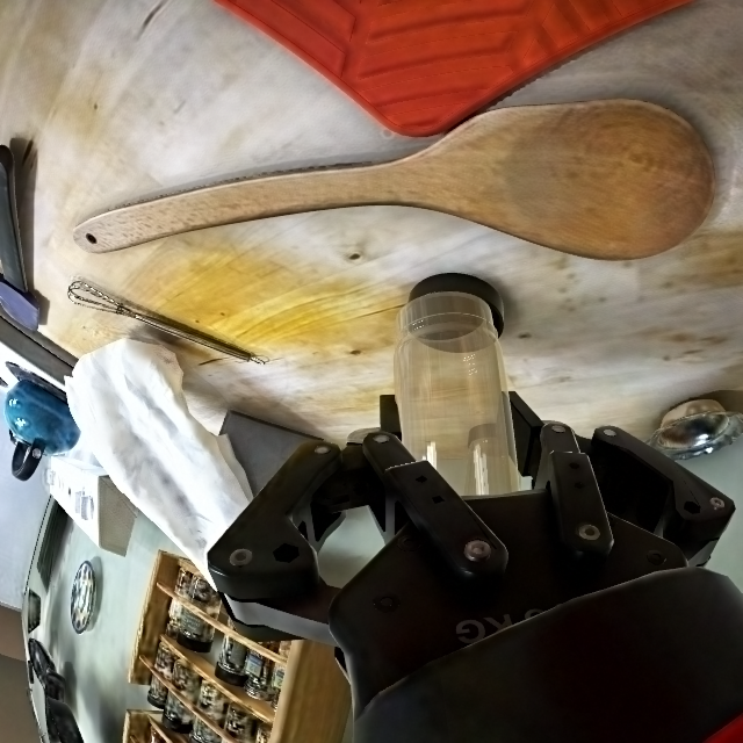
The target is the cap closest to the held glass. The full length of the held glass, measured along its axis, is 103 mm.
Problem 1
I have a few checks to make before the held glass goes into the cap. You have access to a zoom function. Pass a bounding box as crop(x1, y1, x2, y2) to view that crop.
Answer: crop(290, 150, 660, 520)
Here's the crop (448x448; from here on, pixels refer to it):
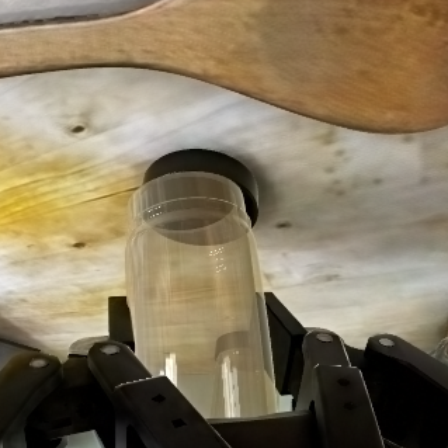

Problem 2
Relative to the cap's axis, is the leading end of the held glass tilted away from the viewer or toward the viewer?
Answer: Toward

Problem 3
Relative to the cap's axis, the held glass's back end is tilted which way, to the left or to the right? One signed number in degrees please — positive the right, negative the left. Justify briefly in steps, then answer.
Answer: Leading end at (185, 205)
50 mm back along its center line: (198, 332)
If it were straight, that would be at (170, 325)
The difference has a component of 28.0 px to the right
At about 3.0 px/mm, that's 28.0 / 3.0 = 9.3 mm
Its back end leans asin(9.3 / 50) = 11° that way, so its leading end points to the left
So: +11

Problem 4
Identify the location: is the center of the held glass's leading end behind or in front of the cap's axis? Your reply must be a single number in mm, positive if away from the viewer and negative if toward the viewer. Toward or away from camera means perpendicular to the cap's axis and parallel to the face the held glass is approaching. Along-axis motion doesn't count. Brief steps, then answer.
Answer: Leading end at (185, 205), cap at (198, 212)
Gap along the axis ≈ 6.1 mm
Pushed straight in, it lands at (186, 193)
Its miss has a component of 17.3 px toward the viewer
Scale that way ≈ 1.57 px/mm
Offset = 17.3 / 1.57 = 11.0 mm
So: -11.0

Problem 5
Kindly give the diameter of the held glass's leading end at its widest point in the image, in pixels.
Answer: 116 px

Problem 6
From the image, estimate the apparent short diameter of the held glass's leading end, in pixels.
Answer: 61 px

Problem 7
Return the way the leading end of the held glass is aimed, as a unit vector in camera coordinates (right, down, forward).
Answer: [-0.01, -0.91, 0.41]
